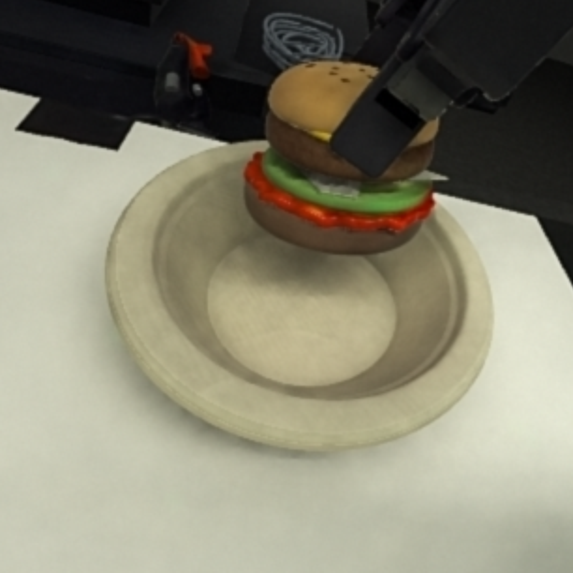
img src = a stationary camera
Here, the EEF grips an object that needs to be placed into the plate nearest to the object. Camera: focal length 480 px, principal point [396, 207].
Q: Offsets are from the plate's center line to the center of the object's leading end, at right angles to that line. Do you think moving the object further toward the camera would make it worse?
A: No
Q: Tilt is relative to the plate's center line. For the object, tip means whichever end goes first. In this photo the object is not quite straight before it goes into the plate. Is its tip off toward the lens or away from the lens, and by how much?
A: Toward the lens, 12°
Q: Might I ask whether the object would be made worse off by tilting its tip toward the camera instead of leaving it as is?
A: Yes
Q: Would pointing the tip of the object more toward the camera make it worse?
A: Yes
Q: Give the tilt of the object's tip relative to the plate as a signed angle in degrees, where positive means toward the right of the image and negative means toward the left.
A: +9°
